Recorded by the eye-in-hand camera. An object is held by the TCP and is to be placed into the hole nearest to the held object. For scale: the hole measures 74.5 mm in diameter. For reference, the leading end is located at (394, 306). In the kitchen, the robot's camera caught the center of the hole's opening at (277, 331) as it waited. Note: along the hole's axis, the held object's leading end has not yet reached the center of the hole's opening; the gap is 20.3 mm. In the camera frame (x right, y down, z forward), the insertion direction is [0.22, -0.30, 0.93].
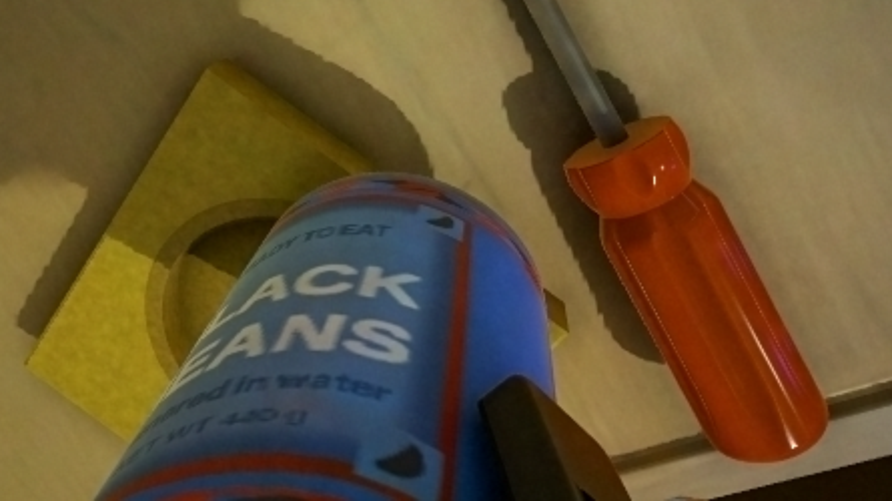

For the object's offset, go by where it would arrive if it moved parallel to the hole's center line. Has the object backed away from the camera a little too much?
No
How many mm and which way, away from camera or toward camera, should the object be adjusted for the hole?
35.9 mm away from the camera.
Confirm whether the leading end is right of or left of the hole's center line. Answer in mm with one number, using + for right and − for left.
27.1
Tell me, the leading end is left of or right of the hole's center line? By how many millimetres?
27.1 mm right
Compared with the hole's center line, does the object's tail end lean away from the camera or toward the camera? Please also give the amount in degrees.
1 degree away
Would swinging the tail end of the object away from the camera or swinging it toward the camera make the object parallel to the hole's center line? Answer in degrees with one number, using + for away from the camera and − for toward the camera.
-1
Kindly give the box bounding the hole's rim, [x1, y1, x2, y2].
[162, 217, 400, 435]
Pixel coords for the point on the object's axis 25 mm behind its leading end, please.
(380, 365)
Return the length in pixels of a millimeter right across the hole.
3.3
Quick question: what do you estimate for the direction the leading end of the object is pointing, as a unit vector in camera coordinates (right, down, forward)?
[0.21, -0.32, 0.92]
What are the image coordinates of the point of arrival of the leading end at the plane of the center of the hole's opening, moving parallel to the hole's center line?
(404, 269)
